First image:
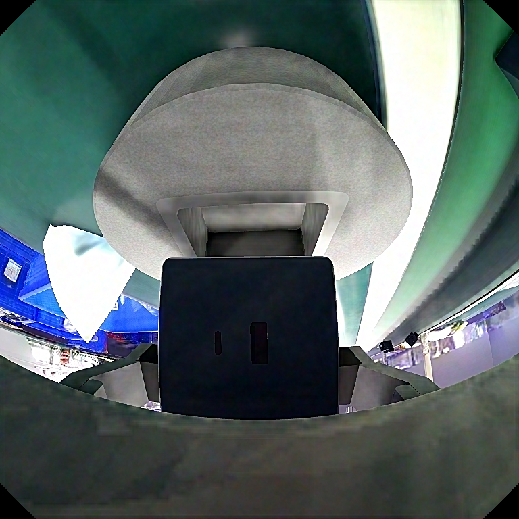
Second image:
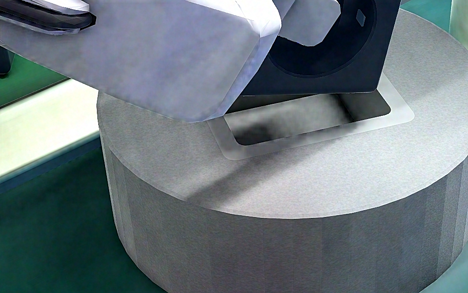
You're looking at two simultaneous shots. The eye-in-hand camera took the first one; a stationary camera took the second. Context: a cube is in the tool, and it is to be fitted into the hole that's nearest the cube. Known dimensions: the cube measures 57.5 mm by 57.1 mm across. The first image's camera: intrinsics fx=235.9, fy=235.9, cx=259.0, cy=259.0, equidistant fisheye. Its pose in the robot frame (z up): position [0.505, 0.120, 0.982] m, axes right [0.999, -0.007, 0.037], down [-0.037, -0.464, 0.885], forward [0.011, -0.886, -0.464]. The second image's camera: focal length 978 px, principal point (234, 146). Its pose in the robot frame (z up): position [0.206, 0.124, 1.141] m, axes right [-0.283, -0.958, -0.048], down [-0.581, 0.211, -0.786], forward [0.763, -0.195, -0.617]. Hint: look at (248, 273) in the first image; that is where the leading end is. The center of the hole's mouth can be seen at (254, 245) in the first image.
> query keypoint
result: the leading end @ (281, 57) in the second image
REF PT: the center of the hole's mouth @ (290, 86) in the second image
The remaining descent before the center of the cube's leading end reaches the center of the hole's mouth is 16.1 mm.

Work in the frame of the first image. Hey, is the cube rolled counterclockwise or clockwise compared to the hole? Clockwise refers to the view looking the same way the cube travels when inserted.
Clockwise
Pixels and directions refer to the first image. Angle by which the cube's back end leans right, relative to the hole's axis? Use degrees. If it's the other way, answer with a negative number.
-1.0
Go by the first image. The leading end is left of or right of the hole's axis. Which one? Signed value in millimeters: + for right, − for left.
-2.9
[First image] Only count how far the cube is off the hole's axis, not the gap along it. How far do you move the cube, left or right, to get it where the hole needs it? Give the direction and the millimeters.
2.9 mm right
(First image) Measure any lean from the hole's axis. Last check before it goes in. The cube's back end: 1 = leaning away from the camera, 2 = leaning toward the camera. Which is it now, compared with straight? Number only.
1
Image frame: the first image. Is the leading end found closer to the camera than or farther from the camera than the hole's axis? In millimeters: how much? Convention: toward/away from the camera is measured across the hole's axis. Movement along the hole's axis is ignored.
Closer, 4.4 mm
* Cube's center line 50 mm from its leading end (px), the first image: (250, 390)
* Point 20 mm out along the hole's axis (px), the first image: (255, 285)
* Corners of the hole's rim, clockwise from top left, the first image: (173, 208), (331, 202), (306, 270), (205, 274)
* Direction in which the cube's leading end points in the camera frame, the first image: [-0.02, -0.96, 0.29]
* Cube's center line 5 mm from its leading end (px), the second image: (283, 45)
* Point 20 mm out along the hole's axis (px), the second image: (290, 42)
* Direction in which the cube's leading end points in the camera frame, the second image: [-0.14, 0.80, 0.58]
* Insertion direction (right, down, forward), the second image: [0.05, 0.79, 0.62]
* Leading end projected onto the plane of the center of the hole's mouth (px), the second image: (282, 92)
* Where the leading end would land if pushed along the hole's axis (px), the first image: (247, 241)
